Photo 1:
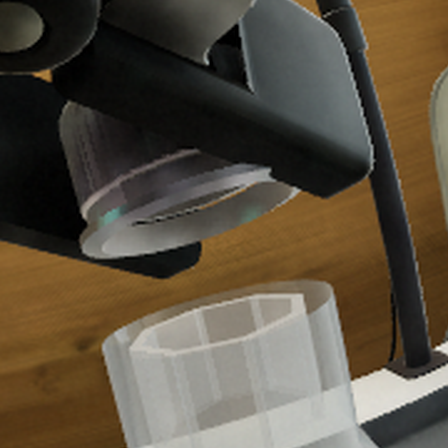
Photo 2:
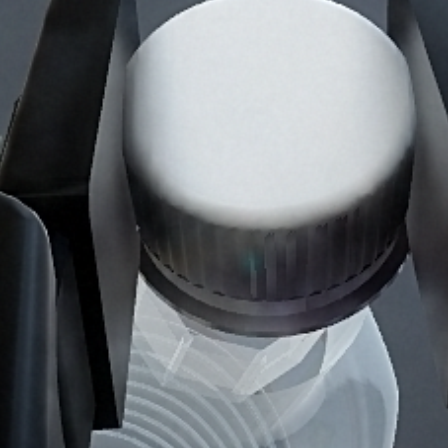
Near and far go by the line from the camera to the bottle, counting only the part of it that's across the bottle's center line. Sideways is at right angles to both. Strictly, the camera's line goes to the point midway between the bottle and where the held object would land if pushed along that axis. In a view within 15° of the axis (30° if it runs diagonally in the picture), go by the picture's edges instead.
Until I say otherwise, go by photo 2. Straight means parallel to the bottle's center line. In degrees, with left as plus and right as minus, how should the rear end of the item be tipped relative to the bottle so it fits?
-16.3°

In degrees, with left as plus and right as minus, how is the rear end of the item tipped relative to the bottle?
+16.3°

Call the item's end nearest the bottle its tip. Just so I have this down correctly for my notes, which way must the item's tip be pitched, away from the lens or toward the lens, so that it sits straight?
Away

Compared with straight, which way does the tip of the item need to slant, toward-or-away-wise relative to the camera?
Away from the camera
